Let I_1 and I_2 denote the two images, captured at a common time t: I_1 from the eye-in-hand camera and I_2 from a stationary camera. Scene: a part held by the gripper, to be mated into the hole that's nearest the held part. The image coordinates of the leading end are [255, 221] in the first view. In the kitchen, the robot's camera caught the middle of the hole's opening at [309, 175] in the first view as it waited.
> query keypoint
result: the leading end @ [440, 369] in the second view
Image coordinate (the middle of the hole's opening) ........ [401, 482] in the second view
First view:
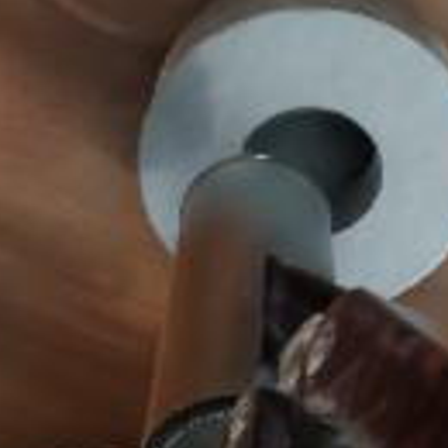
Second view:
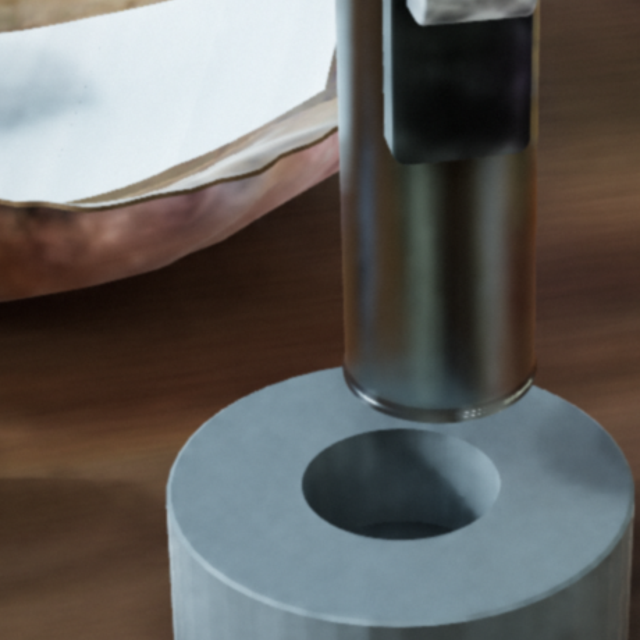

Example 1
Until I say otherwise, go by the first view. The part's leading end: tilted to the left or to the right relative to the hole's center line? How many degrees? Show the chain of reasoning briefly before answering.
Leading end at [255, 221]
20 mm back along its center line: [253, 270]
If it were straight, that would be at [250, 272]
The difference has a component of 3.0 px to the right
At about 5.07 px/mm, that's 3.0 / 5.07 = 0.6 mm
Its tail end leans asin(0.6 / 20) = 2° that way, so its leading end points to the left
Answer: Left, 2°
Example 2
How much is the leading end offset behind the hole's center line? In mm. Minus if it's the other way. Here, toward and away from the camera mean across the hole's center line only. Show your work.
The first view: leading end at [255, 221], hole at [309, 175]
The second view: leading end at [440, 369], hole at [401, 482]
Let g be the gap along the axis, d the offset away from the first view's camera, and s the offset to the right in the first view
s ≈ -11.3 mm
In the first view it looks 10.0 mm out along the axis: 0.46 g + 0.89 d + 0.05 s = 10.0
In the second view it looks 19.2 mm out along the axis: 0.83 g + 0.44 d - 0.35 s = 19.2
Solving: g = 16.6 mm, d = 3.3 mm
Answer: +3.3
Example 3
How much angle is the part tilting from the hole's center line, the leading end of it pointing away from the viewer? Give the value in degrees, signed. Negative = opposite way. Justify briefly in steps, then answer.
Leading end at [255, 221]
20 mm back along its center line: [253, 270]
If it were straight, that would be at [250, 272]
The difference has a component of 1.8 px toward the viewer
At about 4.24 px/mm, that's 1.8 / 4.24 = 0.4 mm
Its tail end leans asin(0.4 / 20) = 1° that way, so its leading end points away from the viewer
Answer: +1
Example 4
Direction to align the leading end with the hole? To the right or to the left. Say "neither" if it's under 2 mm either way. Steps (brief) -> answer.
Leading end at [255, 221], hole at [309, 175]
Gap along the axis ≈ 16.6 mm
Pushed straight in, it lands at [259, 185]
Its miss has a component of 49.5 px to the left
Scale that way ≈ 4.38 px/mm
Offset = 49.5 / 4.38 = 11.3 mm
Answer: Right
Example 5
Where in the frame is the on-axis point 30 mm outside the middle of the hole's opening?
[309, 243]
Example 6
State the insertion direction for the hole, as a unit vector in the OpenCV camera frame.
[0.03, -0.40, 0.92]
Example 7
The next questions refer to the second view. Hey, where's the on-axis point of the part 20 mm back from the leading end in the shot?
[439, 268]
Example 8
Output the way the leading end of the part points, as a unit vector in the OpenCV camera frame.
[0.00, 0.83, 0.55]
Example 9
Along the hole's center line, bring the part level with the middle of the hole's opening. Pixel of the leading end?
[439, 450]
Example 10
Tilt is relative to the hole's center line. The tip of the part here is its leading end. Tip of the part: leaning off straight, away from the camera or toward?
Away
